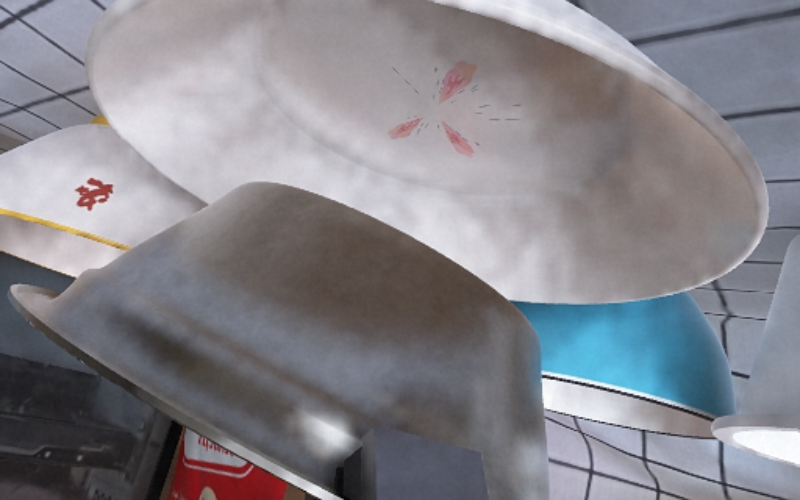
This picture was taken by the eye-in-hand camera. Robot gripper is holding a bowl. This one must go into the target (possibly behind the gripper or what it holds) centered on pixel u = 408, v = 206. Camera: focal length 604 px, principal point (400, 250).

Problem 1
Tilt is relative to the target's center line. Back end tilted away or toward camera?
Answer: away
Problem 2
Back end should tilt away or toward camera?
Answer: toward
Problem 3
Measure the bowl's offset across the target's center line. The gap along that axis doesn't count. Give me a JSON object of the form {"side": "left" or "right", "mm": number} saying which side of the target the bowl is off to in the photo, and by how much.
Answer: {"side": "left", "mm": 0.8}
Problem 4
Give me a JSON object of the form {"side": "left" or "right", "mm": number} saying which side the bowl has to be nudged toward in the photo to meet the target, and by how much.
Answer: {"side": "right", "mm": 0.8}
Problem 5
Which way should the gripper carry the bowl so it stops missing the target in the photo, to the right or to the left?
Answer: It should carry it to the right.
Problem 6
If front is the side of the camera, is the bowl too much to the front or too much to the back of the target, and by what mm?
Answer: Too much to the back, 9.1 mm.
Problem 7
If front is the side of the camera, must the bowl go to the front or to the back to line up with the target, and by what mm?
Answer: To the front, 9.1 mm.
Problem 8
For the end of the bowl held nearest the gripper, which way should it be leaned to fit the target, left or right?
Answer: right
